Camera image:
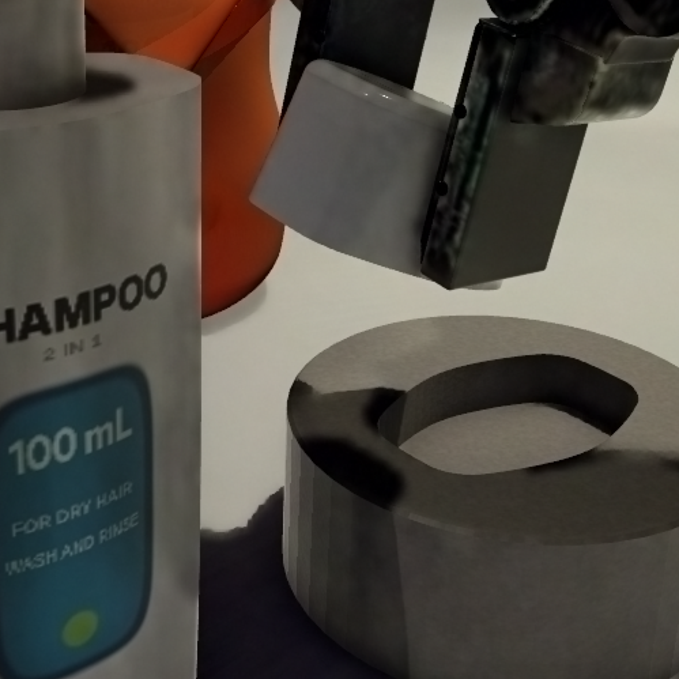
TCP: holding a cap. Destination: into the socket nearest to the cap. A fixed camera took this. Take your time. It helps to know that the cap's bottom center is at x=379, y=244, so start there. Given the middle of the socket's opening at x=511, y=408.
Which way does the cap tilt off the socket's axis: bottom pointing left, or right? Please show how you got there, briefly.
Bottom at x=379, y=244
20 mm back along its center line: x=434, y=123
If it were straight, that would be at x=386, y=117
The difference has a component of 46.6 px right
At about 6.76 px/mm, that's 46.6 / 6.76 = 6.9 mm
Its rear end leans asin(6.9 / 20) = 20° that way, so its bottom points left
So: Left
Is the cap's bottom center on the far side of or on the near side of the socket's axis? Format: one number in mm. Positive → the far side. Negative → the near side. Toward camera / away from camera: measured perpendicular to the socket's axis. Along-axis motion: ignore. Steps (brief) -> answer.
Bottom at x=379, y=244, socket at x=511, y=408
Gap along the axis ≈ 34.0 mm
Pushed straight in, it lands at x=369, y=439
Its miss has a component of 44.5 px to the near side
Scale that way ≈ 3.01 px/mm
Offset = 44.5 / 3.01 = 14.8 mm
So: -14.8
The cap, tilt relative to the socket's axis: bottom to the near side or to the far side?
Near side
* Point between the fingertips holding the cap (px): x=402, y=223
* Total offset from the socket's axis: 27.3 mm
